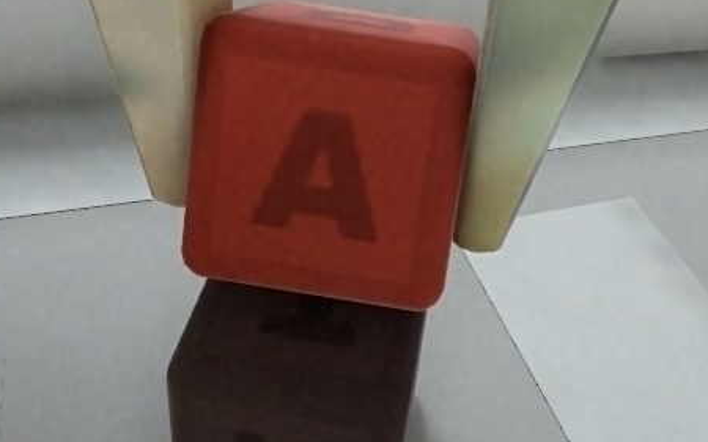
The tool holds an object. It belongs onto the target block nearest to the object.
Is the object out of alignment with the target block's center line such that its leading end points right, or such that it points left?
left
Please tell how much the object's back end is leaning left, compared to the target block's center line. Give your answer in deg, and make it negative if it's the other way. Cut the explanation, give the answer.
-4
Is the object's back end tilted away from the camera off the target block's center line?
yes
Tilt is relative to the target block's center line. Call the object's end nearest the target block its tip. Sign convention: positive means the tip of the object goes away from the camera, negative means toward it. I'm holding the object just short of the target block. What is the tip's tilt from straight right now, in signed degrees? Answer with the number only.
-24
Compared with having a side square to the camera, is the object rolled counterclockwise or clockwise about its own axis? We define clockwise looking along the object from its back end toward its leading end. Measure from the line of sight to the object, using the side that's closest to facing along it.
clockwise
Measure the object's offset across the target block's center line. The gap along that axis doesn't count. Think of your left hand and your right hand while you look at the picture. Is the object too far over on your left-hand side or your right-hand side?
It's too far over on the right-hand side.
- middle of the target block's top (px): (310, 301)
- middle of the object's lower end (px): (328, 257)
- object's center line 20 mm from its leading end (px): (345, 122)
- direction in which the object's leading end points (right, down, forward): [-0.14, 0.97, 0.21]
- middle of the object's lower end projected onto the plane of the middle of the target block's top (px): (325, 300)
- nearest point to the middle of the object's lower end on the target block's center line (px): (312, 257)
